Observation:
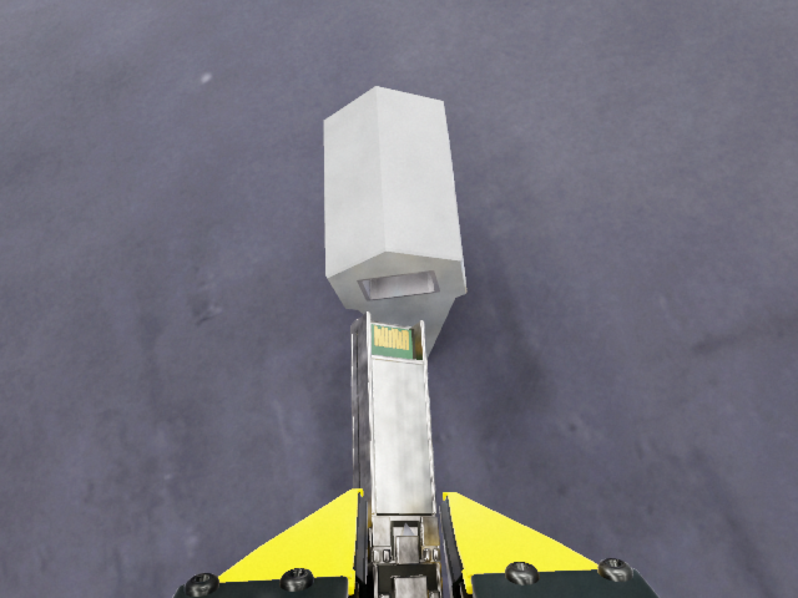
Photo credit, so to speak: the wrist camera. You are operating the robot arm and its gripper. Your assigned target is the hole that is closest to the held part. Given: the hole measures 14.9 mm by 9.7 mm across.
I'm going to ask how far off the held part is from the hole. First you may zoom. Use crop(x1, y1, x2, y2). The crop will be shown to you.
crop(200, 188, 610, 598)
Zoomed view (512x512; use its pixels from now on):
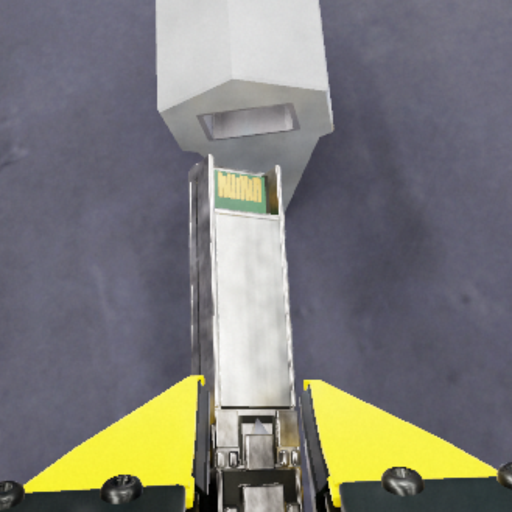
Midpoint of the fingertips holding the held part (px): (258, 465)
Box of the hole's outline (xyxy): [201, 104, 294, 139]
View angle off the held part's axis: 67 degrees
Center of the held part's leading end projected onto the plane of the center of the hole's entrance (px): (232, 122)
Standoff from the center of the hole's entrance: 8.1 mm
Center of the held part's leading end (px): (234, 164)
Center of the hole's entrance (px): (249, 122)
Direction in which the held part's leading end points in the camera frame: [-0.04, -0.91, 0.42]
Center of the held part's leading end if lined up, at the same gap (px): (252, 165)

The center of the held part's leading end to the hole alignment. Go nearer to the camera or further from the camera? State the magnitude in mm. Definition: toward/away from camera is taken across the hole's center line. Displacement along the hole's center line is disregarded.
Further, 0.7 mm

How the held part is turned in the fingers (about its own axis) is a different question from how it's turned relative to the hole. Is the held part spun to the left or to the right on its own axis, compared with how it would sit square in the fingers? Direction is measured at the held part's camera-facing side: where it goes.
Right

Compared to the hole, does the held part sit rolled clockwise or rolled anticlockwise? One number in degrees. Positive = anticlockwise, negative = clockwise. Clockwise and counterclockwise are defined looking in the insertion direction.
-37

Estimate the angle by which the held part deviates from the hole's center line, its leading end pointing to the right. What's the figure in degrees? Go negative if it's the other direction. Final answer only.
1

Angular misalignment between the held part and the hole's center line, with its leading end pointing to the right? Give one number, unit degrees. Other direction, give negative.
1
